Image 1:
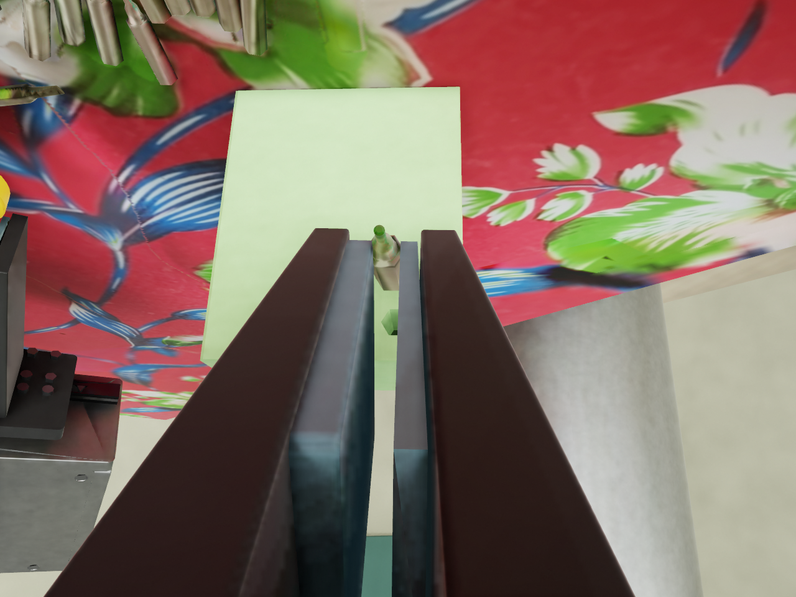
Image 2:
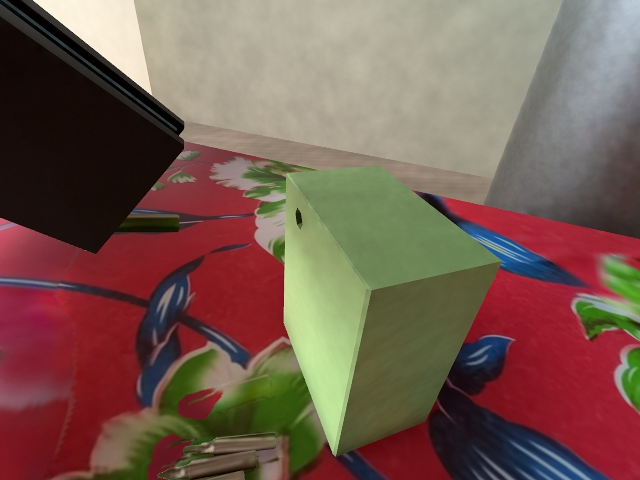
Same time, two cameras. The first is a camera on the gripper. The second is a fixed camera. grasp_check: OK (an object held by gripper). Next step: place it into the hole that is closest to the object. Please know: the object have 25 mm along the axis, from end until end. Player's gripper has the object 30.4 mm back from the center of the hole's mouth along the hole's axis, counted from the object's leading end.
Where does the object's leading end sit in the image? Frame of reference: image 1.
(392, 279)

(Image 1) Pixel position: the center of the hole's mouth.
(397, 322)

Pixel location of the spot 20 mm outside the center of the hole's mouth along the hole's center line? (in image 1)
(391, 286)

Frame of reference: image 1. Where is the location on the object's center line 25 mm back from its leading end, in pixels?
(379, 229)

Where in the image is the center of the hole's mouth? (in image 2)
(298, 218)

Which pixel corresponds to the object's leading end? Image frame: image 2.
(179, 223)

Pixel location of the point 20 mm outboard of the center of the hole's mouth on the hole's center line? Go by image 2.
(224, 228)

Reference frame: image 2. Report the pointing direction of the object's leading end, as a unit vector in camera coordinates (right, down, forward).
[0.91, -0.01, 0.41]

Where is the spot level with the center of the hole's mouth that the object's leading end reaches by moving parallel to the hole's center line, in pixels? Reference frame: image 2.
(298, 208)

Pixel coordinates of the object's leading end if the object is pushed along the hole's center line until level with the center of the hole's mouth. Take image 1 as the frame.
(401, 335)

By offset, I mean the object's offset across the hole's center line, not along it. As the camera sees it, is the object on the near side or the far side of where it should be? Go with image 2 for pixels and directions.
the near side

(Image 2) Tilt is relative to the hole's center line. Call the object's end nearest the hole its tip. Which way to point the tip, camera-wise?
Toward the camera.

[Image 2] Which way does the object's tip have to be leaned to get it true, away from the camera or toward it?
Toward

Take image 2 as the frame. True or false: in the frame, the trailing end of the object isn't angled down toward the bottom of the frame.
True

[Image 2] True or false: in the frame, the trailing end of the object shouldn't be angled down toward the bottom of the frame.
False

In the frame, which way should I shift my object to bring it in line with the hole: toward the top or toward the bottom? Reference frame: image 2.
bottom
